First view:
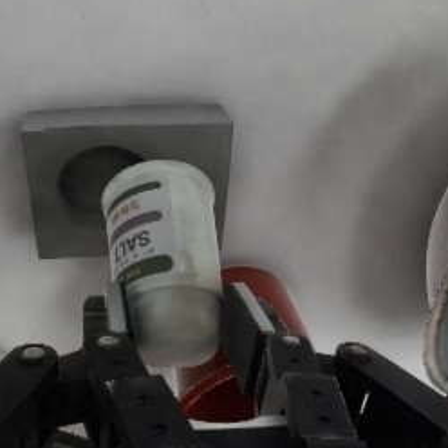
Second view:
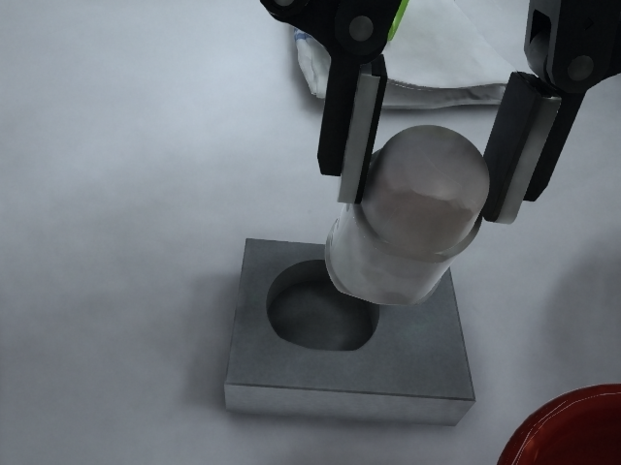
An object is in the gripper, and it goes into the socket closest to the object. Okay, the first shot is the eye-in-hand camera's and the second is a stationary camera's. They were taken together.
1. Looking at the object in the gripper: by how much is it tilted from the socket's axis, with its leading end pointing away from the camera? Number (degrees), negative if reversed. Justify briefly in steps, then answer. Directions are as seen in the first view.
If it were straight, the object would be seen about 30° from end-on
It's seen about 50° from end-on
Its rear end leans 50 - 30 = 20° away from the camera, so its leading end points towards the camera
Final answer: -20
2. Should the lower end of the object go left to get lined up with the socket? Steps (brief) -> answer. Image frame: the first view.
Leading end at [157, 198], socket at [106, 192]
Gap along the axis ≈ 22.6 mm
Pushed straight in, it lands at [151, 172]
Its miss has a component of 47.8 px right
Scale that way ≈ 2.27 px/mm
Offset = 47.8 / 2.27 = 21.1 mm
Final answer: Yes
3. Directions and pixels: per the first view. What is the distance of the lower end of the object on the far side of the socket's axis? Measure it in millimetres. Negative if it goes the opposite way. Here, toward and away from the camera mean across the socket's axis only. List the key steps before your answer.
The first view: leading end at [157, 198], socket at [106, 192]
The second view: leading end at [383, 256], socket at [323, 304]
Let g be the gap along the axis, d the offset away from the first view's camera, and s the offset to the right in the first view
s ≈ 21.0 mm
In the first view it looks 3.5 mm out along the axis: 0.48 g + 0.87 d - 0.09 s = 3.5
In the second view it looks 22.3 mm out along the axis: 0.55 g - 0.8 d + 0.23 s = 22.3
Solving: g = 22.6 mm, d = -6.3 mm
Final answer: -6.3
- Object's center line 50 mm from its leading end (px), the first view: [172, 309]
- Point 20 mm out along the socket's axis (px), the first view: [107, 215]
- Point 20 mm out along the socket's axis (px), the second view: [329, 275]
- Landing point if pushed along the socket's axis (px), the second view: [372, 290]
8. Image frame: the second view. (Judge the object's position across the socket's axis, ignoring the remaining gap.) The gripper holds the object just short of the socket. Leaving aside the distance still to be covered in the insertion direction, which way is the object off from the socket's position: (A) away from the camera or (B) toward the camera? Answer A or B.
A
